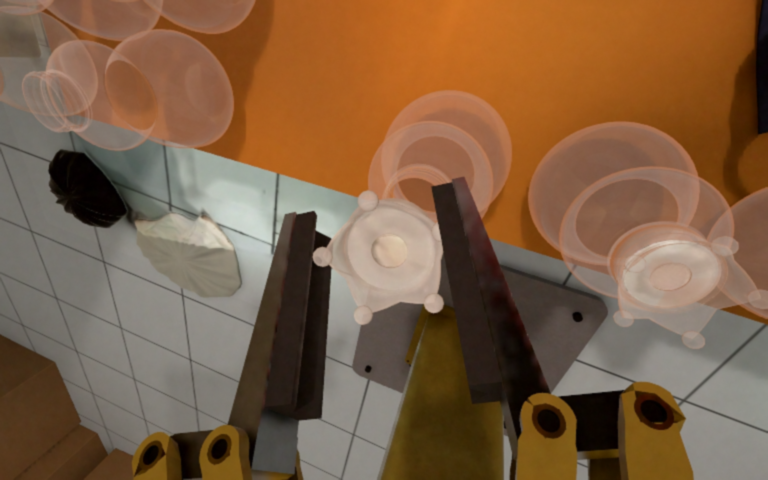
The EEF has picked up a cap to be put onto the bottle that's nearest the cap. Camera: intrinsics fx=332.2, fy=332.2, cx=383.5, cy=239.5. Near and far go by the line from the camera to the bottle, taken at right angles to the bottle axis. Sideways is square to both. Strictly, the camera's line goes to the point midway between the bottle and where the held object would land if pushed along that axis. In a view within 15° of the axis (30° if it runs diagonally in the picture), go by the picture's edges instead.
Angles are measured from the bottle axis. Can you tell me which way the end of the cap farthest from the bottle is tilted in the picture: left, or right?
Right
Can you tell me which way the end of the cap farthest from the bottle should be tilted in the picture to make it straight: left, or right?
Left
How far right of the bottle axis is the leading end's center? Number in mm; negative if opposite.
-0.7
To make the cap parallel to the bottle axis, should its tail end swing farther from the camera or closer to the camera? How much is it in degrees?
Farther, 14°
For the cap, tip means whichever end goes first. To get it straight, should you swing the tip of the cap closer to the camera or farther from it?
closer
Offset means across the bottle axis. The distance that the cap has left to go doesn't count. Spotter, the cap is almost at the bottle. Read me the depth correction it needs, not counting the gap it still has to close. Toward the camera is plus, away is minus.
+4.6 mm
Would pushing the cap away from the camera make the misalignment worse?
Yes
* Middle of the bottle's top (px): (414, 208)
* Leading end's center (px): (393, 240)
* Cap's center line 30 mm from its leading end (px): (384, 264)
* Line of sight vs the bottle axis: 25°
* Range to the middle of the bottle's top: 17.5 cm
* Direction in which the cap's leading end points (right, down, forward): [0.13, -0.29, 0.95]
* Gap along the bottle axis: 30.6 mm
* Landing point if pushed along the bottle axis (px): (409, 215)
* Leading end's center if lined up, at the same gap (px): (399, 233)
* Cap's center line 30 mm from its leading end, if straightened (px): (371, 276)
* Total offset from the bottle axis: 4.6 mm
